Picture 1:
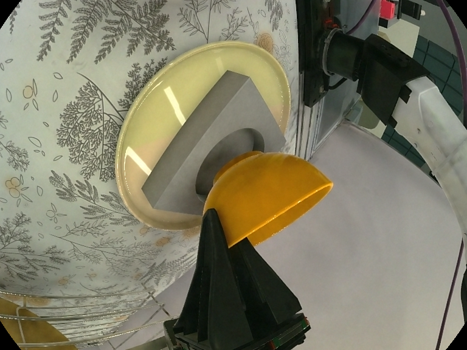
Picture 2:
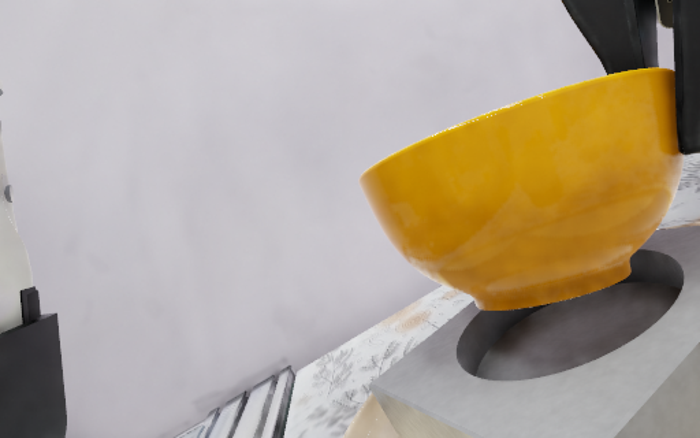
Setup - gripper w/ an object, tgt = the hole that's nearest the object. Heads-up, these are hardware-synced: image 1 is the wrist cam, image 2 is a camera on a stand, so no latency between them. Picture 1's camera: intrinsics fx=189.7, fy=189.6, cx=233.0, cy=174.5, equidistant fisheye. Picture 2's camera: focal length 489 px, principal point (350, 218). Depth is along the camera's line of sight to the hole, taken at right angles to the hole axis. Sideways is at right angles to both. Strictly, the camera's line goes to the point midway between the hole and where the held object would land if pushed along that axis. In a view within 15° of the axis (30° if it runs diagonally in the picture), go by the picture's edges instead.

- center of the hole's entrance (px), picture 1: (233, 169)
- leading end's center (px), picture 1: (240, 172)
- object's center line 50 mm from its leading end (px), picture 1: (270, 219)
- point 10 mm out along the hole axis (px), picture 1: (240, 175)
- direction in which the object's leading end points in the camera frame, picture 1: [-0.48, -0.76, 0.44]
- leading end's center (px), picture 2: (549, 289)
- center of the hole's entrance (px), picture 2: (557, 308)
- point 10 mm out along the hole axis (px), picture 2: (544, 285)
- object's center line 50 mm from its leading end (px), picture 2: (508, 158)
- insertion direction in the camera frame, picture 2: [0.51, 0.86, 0.08]
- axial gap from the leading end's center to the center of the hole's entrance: 10.0 mm
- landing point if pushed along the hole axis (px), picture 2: (562, 312)
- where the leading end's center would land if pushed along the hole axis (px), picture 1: (232, 166)
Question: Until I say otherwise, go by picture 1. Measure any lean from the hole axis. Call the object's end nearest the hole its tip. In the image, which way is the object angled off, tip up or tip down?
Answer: Tip up
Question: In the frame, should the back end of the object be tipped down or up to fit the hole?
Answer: up
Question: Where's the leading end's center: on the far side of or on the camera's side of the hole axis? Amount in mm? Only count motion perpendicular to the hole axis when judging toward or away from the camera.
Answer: camera's side, 4.7 mm
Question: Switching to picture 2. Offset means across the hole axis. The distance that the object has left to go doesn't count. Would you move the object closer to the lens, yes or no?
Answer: No
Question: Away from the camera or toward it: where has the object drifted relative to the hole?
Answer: Toward it
